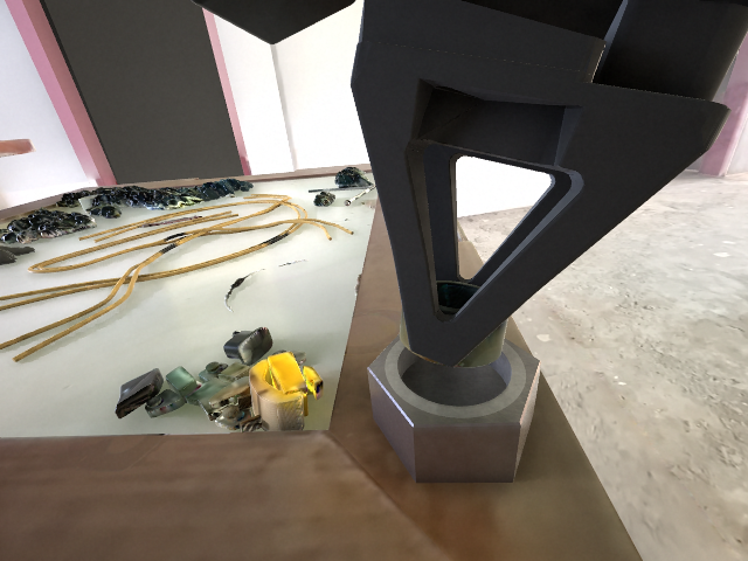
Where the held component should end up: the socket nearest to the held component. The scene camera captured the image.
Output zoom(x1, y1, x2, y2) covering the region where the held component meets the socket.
zoom(370, 260, 570, 460)
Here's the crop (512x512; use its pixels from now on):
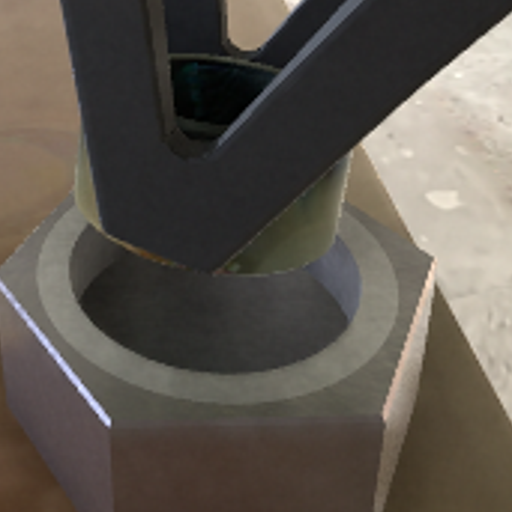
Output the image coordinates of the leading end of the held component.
[200, 210]
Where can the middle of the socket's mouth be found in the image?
[210, 265]
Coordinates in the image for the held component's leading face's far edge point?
[199, 159]
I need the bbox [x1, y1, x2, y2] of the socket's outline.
[68, 184, 361, 373]
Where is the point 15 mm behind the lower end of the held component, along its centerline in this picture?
[215, 110]
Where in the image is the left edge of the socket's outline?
[69, 257]
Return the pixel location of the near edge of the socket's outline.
[209, 373]
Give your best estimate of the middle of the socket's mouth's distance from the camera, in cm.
12.6 cm
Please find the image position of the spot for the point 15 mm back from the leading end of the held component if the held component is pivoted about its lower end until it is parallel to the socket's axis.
[201, 117]
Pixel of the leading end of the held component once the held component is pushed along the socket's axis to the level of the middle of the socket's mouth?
[200, 235]
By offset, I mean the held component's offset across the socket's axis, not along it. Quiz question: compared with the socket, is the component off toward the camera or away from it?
Away from it
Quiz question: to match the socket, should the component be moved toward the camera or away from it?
Toward it
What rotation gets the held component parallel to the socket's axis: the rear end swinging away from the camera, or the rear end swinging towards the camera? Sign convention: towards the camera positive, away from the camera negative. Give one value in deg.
10
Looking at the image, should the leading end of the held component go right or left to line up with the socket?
right
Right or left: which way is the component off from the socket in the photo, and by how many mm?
Left, 1.3 mm
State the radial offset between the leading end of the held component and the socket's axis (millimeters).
6.5 mm
